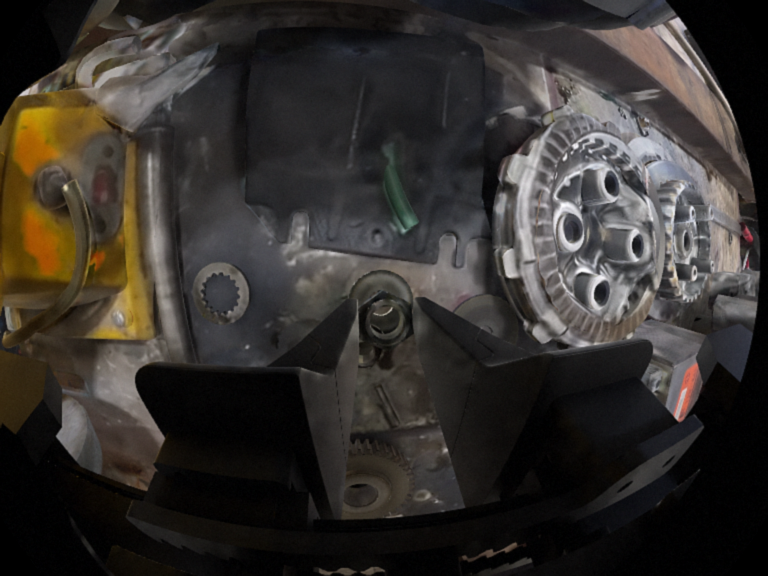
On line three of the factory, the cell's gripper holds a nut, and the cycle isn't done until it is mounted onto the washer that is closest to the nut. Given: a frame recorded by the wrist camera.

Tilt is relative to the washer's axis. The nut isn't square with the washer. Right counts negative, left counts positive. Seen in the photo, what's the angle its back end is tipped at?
5°
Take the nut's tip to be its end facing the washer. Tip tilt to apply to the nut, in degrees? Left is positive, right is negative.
+5°
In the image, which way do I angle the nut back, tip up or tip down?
Tip up
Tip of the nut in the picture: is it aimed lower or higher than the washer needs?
lower
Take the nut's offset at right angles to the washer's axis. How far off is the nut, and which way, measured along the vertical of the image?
3.2 mm toward the bottom
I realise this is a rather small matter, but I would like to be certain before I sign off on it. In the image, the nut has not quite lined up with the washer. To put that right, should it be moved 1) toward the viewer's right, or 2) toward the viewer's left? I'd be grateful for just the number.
1
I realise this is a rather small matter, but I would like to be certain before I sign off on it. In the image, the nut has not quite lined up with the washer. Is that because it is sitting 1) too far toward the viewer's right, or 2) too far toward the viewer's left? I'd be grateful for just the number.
2
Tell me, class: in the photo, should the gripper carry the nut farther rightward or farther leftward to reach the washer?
It should carry it farther rightward.
